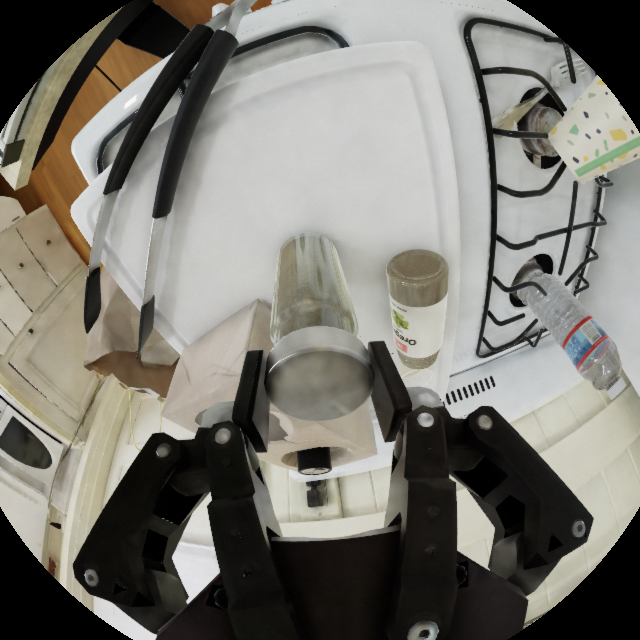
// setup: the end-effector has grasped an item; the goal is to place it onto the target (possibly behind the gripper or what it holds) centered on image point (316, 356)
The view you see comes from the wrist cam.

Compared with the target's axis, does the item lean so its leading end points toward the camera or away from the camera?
Away
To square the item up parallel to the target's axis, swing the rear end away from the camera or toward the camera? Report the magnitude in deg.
Away, 9 degrees
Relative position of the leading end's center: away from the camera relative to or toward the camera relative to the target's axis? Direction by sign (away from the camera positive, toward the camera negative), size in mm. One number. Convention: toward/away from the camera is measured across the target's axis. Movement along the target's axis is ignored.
+0.1
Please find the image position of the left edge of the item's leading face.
(266, 373)
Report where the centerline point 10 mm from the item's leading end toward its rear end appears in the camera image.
(319, 385)
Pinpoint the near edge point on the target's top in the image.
(313, 325)
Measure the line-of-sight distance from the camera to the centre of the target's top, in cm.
11.4 cm
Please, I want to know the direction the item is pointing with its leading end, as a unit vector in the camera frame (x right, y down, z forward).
[-0.07, -0.54, 0.84]
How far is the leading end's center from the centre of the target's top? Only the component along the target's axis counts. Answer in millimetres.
6.5 mm
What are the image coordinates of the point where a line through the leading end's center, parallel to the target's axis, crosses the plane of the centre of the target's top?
(317, 357)
